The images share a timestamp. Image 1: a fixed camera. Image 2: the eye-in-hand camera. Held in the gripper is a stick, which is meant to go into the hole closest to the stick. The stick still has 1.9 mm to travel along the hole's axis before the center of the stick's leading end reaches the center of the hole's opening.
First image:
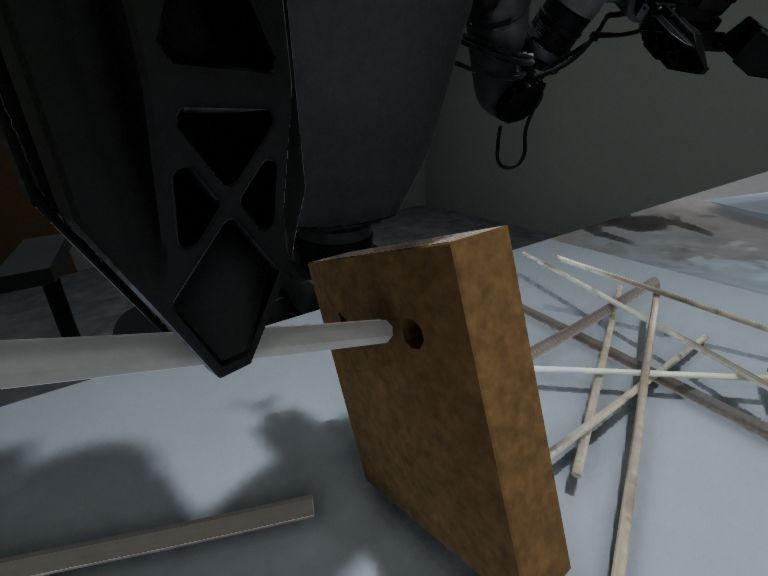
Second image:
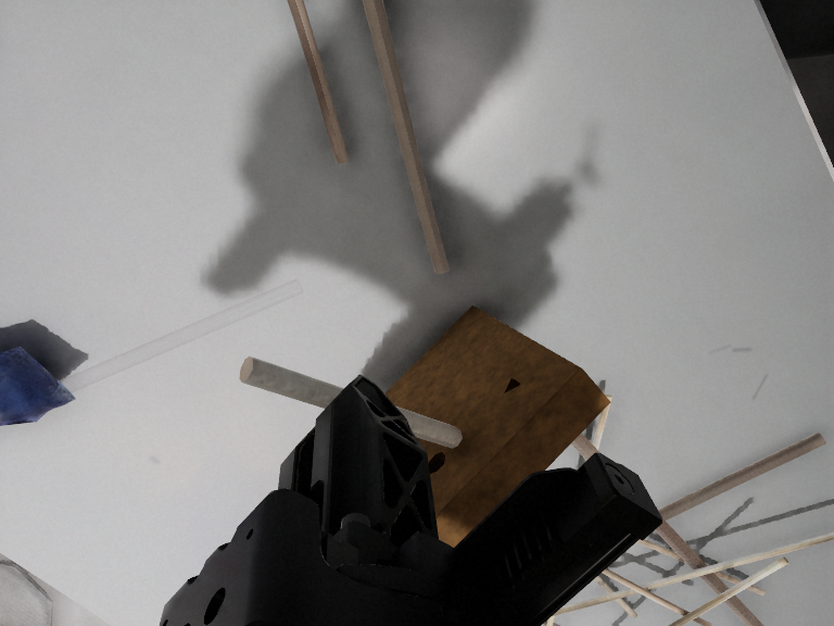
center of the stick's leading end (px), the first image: [382, 331]
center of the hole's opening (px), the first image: [412, 334]
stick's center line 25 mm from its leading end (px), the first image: [307, 337]
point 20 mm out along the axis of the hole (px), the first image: [341, 366]
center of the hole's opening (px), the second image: [435, 462]
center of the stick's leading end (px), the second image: [454, 437]
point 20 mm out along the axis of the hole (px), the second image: [396, 426]
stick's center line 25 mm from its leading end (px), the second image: [401, 420]
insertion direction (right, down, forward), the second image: [0.63, 0.67, 0.39]
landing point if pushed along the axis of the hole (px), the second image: [458, 441]
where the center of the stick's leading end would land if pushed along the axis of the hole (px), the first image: [388, 329]
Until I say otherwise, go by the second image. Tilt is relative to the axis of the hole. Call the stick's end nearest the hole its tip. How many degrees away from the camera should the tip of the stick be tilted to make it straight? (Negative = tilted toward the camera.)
-17°
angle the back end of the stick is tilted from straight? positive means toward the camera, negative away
+17°
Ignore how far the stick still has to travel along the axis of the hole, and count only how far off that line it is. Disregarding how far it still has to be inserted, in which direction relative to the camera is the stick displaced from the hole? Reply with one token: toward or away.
toward
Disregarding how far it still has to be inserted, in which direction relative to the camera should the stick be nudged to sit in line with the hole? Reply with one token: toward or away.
away
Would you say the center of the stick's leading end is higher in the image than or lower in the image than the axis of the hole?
higher
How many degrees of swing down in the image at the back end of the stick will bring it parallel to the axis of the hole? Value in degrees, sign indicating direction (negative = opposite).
-18
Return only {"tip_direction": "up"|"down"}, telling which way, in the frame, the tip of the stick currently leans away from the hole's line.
{"tip_direction": "up"}
